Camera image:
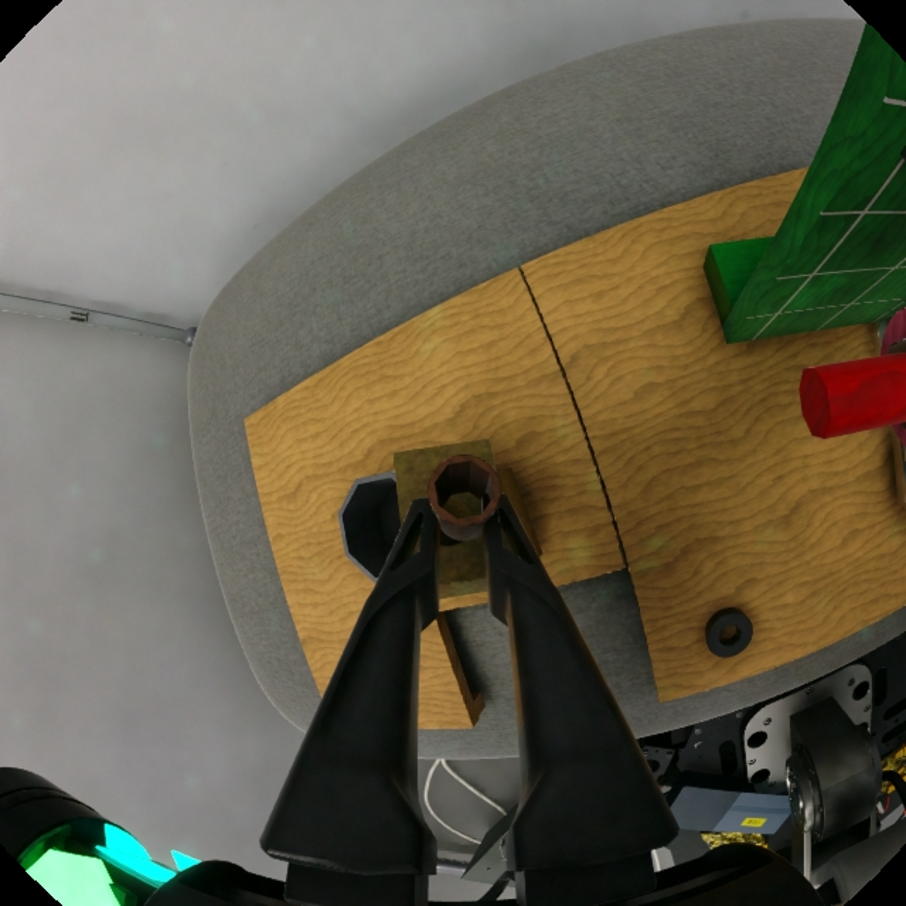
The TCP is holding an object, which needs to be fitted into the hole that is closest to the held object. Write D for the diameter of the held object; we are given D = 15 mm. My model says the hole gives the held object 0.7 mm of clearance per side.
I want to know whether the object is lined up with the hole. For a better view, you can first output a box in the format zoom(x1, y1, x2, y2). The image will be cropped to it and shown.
zoom(340, 370, 570, 600)
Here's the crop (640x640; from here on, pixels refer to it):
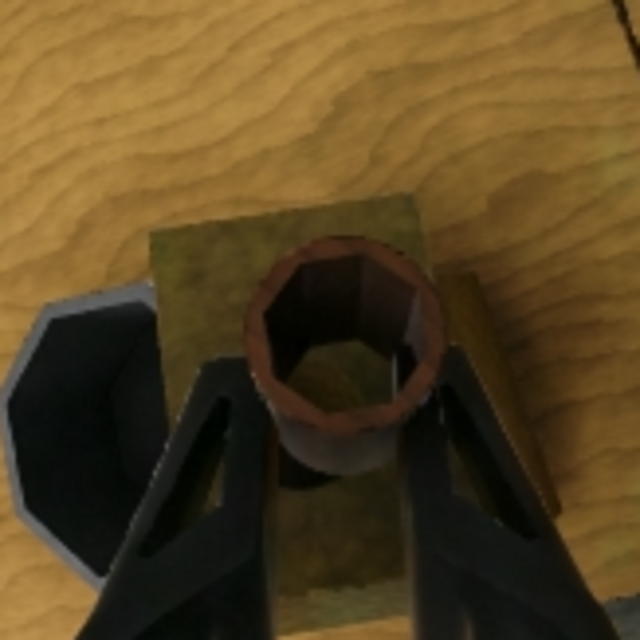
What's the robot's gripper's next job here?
Tilt the object's rear end 12° farther from the camera, pivoting on its leading end. Move the object 4.9 mm left and 5.4 mm farther from the camera. Then guide it straight in.
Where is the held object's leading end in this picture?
[343, 399]
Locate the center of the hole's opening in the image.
[298, 422]
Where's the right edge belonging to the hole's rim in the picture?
[368, 420]
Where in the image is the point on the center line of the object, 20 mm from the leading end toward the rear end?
[344, 359]
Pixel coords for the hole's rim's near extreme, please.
[300, 489]
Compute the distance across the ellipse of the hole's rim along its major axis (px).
140
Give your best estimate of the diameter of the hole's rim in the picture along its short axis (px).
130
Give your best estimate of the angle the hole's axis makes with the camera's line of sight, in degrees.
20
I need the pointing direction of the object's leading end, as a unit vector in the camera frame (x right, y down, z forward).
[0.02, 0.31, 0.95]
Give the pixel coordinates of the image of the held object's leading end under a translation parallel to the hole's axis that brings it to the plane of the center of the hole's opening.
[341, 465]
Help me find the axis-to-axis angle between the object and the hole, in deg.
12
